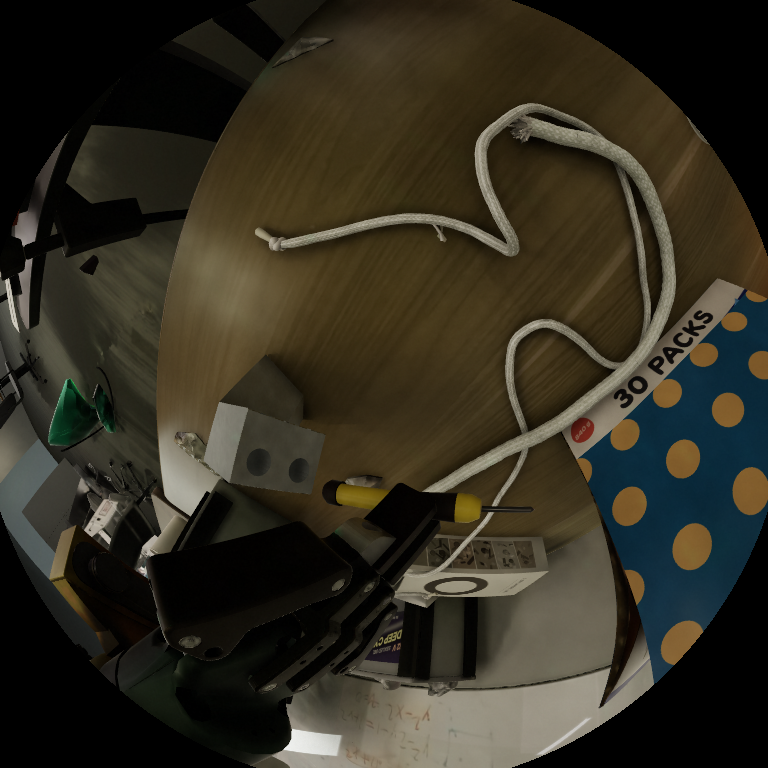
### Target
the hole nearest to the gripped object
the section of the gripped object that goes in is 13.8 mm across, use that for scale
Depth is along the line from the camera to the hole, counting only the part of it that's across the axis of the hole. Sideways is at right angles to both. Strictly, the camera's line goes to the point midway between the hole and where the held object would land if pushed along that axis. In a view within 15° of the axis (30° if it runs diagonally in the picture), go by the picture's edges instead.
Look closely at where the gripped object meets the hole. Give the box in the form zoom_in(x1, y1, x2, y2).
zoom_in(290, 400, 430, 540)
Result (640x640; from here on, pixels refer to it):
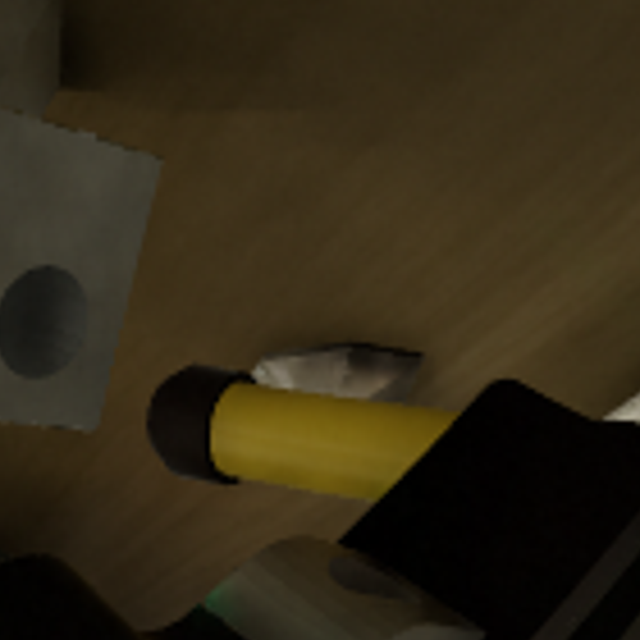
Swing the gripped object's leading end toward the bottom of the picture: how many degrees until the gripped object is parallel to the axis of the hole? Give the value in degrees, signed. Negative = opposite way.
-10
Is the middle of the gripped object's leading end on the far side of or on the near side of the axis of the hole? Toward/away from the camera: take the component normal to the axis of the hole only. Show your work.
Leading end at (170, 416), hole at (42, 322)
Gap along the axis ≈ 22.8 mm
Pushed straight in, it lands at (56, 367)
Its miss has a component of 30.4 px to the far side
Scale that way ≈ 5.98 px/mm
Offset = 30.4 / 5.98 = 5.1 mm
Answer: Far side
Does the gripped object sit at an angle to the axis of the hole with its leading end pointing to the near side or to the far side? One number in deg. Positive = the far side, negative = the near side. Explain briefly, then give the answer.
If it were straight, the gripped object would be seen about 45° from end-on
It's seen about 57° from end-on
Its tail end leans 57 - 45 = 12° to the far side, so its leading end points to the near side
Answer: -12
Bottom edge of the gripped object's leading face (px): (159, 464)
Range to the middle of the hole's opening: 16.9 cm
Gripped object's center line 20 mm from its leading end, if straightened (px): (293, 465)
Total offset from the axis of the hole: 7.0 mm
